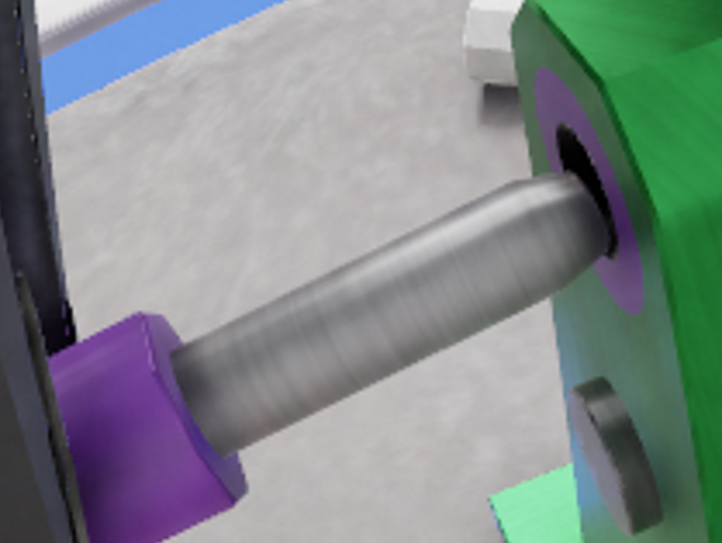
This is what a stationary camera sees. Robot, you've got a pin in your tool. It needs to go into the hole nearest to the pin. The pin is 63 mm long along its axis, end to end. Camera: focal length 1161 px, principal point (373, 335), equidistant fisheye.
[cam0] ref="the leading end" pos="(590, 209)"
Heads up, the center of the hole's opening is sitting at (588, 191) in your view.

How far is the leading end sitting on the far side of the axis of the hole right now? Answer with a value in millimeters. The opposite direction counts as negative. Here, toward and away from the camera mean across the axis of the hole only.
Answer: -2
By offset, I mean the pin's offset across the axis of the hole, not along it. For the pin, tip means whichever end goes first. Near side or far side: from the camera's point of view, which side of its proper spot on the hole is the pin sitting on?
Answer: Near side
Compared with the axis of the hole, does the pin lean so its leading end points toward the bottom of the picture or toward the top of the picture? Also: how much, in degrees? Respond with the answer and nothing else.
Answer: 4° up
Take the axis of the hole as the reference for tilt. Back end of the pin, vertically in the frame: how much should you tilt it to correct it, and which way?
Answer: 4°, up
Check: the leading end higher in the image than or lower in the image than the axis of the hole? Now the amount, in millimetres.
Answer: 1 mm lower
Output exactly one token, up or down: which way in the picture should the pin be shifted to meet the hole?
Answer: up
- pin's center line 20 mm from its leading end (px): (319, 343)
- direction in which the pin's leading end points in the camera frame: [0.90, -0.44, -0.03]
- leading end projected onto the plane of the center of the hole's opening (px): (602, 204)
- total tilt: 4°
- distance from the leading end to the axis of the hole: 3 mm
